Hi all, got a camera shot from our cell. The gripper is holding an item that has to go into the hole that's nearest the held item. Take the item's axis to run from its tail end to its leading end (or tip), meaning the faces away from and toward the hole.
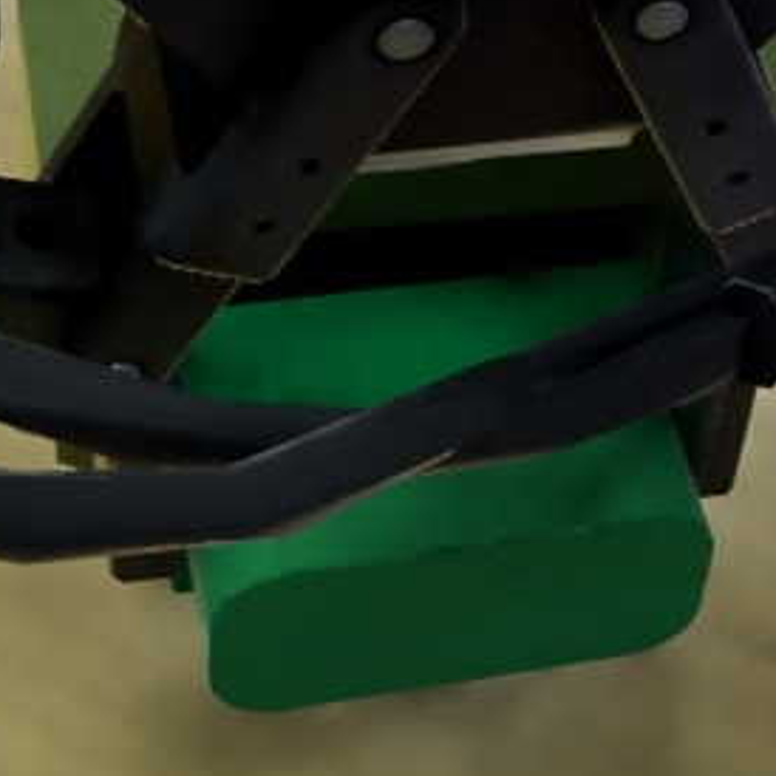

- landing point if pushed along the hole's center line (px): (390, 314)
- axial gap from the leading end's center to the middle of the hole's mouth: 8.7 mm

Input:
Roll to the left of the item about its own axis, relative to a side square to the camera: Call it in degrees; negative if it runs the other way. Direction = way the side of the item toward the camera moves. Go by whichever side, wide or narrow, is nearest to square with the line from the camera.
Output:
-12
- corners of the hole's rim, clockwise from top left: (178, 244), (690, 198), (652, 352), (177, 403)
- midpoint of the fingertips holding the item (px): (419, 483)
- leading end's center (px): (401, 368)

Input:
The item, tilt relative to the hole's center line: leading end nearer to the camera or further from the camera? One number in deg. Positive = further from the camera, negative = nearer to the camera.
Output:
4

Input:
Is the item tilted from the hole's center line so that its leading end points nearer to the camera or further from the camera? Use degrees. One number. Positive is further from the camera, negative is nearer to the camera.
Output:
4
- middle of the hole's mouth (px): (431, 302)
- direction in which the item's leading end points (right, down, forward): [-0.28, -0.72, 0.64]

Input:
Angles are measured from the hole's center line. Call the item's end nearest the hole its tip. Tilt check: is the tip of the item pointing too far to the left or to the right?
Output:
left

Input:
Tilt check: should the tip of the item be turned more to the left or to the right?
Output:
right
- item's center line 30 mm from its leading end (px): (450, 555)
